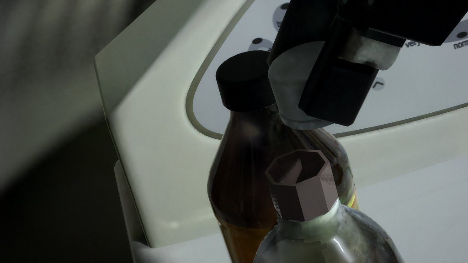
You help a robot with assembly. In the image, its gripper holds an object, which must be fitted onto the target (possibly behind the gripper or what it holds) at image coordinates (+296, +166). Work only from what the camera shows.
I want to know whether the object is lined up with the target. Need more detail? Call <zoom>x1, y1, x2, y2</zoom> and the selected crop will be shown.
<zoom>240, 10, 450, 220</zoom>
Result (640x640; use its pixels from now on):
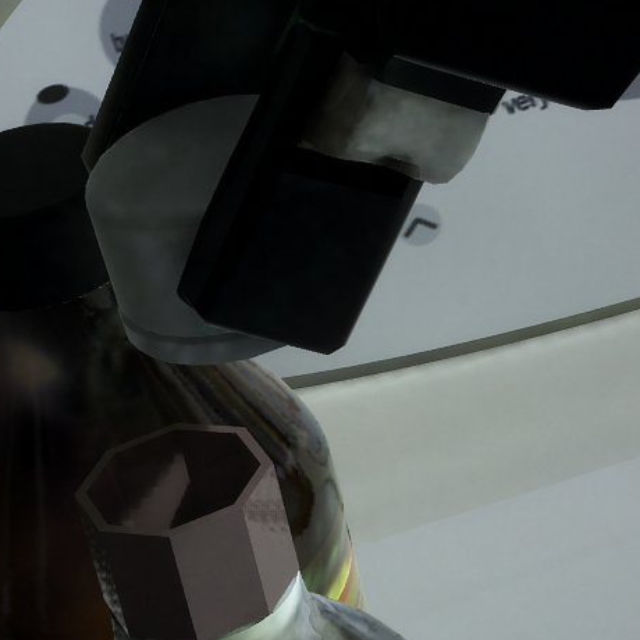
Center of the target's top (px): (172, 478)
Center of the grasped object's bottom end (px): (244, 293)
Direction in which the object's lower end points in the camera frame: [0.30, 0.81, 0.51]
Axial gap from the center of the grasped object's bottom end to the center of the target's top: 25 mm
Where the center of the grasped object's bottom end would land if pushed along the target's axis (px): (285, 455)
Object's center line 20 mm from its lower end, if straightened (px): (210, 155)
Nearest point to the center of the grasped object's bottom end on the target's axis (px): (129, 317)
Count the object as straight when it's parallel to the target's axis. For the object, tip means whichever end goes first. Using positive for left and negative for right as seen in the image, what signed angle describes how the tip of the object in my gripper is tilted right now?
-3.6°
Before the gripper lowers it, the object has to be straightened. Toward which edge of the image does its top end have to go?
Right
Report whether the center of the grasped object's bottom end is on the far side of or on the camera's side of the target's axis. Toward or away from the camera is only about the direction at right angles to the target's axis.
Camera's side
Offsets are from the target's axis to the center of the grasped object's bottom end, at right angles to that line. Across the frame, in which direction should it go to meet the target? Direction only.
left
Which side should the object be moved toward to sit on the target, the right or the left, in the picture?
left
